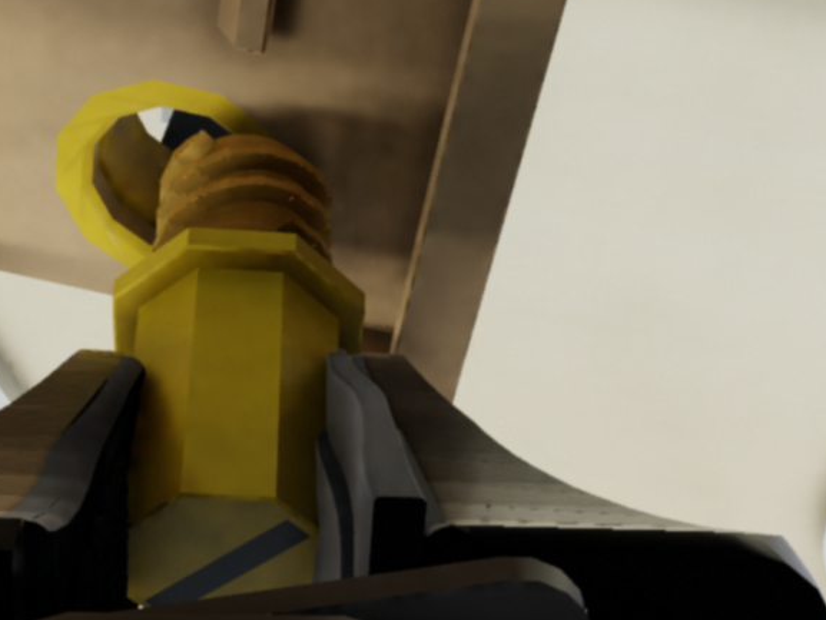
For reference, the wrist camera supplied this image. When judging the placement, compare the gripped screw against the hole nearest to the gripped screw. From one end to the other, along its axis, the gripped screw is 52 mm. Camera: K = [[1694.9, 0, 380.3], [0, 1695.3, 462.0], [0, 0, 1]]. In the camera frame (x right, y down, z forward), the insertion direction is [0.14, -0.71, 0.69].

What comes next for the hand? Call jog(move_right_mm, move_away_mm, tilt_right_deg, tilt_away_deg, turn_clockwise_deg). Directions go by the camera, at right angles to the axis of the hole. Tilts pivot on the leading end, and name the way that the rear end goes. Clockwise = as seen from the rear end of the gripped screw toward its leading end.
jog(-7.0, 6.6, -9, 1, 0)

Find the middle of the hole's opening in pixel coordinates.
(176, 188)

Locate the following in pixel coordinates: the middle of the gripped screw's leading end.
(246, 185)

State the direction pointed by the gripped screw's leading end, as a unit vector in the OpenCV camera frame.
[-0.02, -0.74, 0.67]

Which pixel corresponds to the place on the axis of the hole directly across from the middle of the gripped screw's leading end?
(169, 208)

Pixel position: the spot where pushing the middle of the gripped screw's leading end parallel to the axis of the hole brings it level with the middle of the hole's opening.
(253, 165)

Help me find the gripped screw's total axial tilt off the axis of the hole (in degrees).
9
